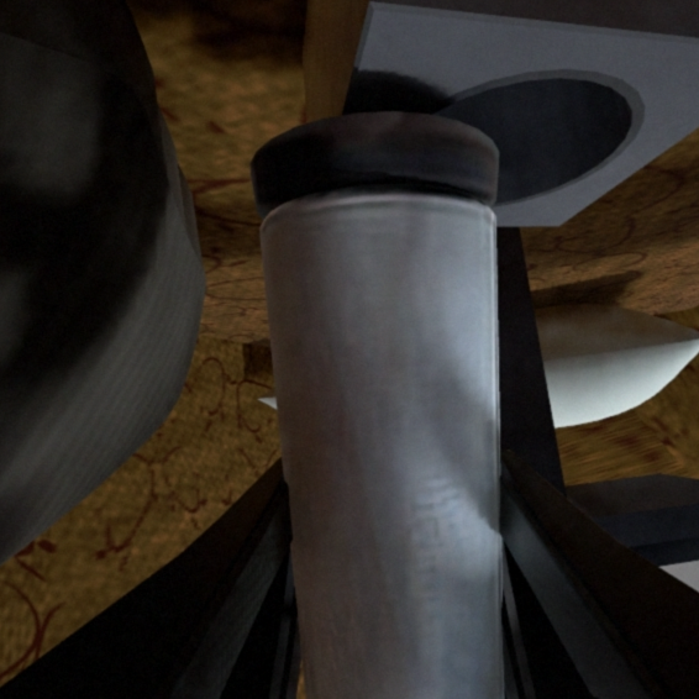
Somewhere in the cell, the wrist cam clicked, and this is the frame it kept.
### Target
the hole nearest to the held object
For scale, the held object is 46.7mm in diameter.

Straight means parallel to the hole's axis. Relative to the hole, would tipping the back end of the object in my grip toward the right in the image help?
Yes

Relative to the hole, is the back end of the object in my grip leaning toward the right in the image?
No

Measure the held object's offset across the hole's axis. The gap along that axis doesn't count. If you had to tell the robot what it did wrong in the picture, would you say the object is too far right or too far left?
I'd say it's too far left.

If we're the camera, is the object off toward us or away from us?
toward us

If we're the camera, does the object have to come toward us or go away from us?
away from us

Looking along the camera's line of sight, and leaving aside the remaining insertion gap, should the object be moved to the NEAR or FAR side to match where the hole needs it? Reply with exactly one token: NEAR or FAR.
FAR

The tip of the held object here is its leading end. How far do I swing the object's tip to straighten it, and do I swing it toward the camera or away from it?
5°, away from the camera

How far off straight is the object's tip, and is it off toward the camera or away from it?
5°, toward the camera

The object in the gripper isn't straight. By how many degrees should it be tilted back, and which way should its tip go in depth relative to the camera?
5°, tip away from the camera
